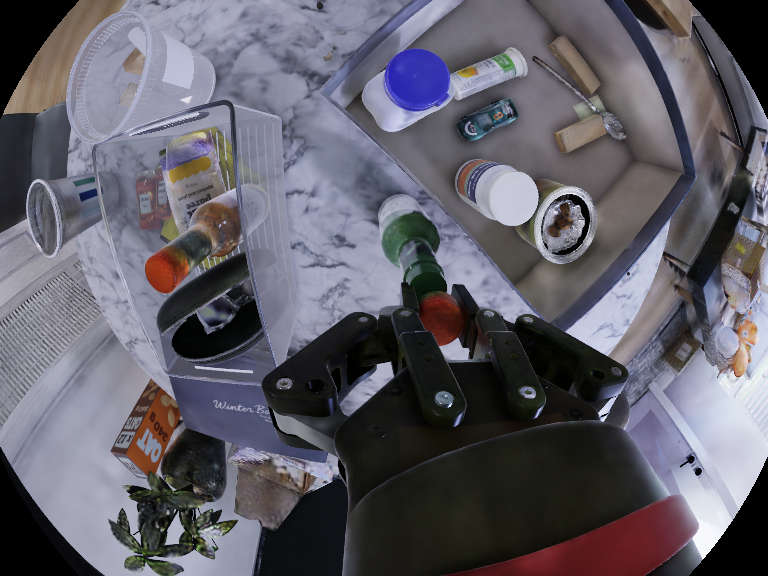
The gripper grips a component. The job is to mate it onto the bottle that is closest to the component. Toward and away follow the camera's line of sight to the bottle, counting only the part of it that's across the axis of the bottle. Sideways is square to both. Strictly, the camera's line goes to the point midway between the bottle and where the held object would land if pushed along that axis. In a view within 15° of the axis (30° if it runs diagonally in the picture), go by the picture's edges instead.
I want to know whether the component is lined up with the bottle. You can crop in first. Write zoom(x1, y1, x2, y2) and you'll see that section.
zoom(380, 240, 480, 340)
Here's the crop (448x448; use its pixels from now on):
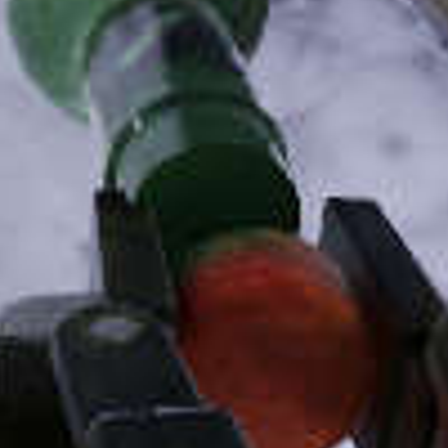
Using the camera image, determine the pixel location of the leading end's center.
(249, 323)
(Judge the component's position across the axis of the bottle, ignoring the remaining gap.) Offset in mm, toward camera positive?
-8.6 mm
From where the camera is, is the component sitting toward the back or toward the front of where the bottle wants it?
back
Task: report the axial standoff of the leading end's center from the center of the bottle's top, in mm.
10.8 mm
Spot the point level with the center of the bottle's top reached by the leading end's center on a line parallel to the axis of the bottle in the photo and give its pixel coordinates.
(233, 277)
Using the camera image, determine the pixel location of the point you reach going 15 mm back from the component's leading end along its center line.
(271, 386)
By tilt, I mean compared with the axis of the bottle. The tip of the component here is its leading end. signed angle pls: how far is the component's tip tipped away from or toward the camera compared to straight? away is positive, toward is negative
+5°
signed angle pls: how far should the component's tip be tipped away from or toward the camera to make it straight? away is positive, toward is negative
-5°
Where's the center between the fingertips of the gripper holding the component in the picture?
(229, 262)
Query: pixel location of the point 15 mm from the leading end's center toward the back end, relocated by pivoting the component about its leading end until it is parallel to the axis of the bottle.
(274, 395)
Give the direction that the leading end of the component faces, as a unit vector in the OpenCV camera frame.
[-0.01, -0.40, 0.92]
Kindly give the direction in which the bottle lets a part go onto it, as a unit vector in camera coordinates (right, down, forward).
[-0.04, -0.48, 0.88]
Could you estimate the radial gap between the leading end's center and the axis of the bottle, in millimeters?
8.6 mm
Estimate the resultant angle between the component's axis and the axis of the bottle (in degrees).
5°
